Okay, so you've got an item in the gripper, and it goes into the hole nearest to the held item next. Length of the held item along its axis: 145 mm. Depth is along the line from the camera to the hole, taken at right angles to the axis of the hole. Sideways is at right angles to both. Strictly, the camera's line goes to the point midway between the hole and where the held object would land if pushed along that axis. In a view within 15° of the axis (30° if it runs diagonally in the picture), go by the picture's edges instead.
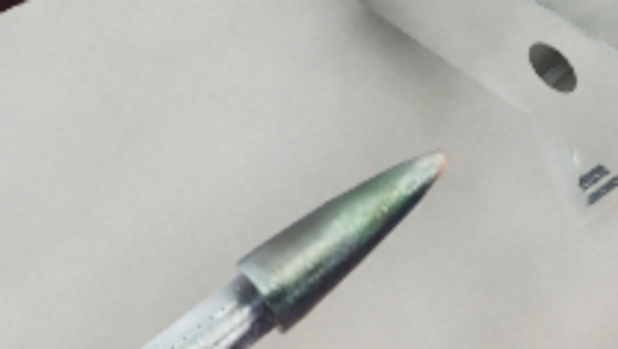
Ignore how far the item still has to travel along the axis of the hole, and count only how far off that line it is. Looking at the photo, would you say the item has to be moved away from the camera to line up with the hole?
No
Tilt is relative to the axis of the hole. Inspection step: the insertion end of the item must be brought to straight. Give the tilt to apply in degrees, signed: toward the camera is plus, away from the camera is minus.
-8°
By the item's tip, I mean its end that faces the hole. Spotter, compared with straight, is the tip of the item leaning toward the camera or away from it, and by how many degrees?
Toward the camera, 8°
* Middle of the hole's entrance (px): (552, 67)
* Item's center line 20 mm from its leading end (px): (321, 252)
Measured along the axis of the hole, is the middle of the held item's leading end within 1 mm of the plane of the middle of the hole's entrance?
No
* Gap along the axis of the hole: 19.4 mm
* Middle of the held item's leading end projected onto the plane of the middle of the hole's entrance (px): (539, 75)
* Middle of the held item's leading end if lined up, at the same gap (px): (455, 149)
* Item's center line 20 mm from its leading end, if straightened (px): (328, 251)
